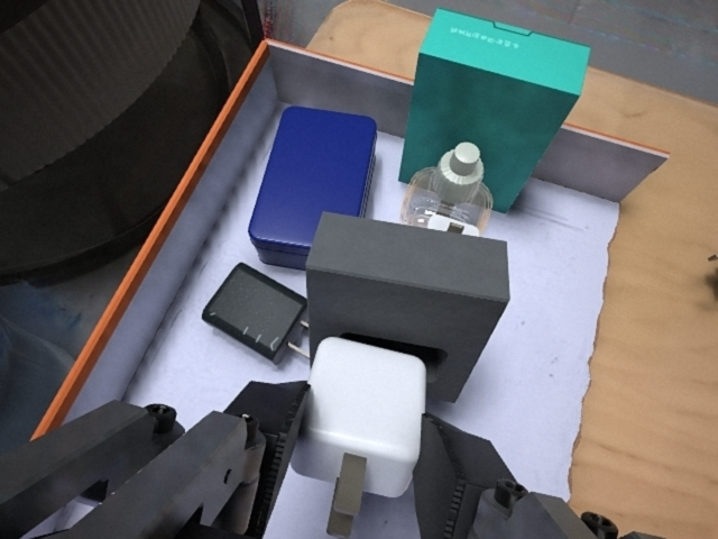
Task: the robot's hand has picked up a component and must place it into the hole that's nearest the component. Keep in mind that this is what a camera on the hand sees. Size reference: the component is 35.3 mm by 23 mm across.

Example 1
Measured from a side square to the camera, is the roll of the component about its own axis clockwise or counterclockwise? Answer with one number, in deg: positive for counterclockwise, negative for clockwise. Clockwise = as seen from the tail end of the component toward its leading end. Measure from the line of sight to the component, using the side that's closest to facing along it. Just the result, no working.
-5
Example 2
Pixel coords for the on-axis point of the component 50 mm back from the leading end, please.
(343, 514)
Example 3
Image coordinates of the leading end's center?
(368, 365)
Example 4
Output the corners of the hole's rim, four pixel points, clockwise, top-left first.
(340, 331), (449, 350), (435, 383), (338, 366)
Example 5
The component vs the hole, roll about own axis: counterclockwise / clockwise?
Clockwise
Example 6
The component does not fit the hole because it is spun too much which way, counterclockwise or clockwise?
clockwise
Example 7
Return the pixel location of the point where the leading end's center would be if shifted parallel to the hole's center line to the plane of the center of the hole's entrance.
(371, 347)
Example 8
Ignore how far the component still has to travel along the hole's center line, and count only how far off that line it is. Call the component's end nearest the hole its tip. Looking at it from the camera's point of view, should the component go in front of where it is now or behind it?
behind
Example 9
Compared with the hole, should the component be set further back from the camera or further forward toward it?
Further back
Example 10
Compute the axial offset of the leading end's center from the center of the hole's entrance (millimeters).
7.0 mm
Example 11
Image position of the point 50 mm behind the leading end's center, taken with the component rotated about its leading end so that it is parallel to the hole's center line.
(339, 531)
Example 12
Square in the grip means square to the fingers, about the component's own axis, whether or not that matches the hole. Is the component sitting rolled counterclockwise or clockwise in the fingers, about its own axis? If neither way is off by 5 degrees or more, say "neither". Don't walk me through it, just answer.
neither
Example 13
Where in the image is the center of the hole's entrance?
(390, 358)
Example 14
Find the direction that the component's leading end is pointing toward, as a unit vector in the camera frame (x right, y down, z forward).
[0.14, -0.56, 0.81]
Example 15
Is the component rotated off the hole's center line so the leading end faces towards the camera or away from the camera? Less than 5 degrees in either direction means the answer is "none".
Away
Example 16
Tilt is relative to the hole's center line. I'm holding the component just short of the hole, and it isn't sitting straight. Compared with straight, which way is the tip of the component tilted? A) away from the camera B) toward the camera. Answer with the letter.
A
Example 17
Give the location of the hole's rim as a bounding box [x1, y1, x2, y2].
[338, 331, 449, 383]
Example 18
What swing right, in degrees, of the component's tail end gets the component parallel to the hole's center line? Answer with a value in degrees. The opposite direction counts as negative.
-1
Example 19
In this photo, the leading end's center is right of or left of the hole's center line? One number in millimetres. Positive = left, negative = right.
7.0
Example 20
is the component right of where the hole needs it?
no
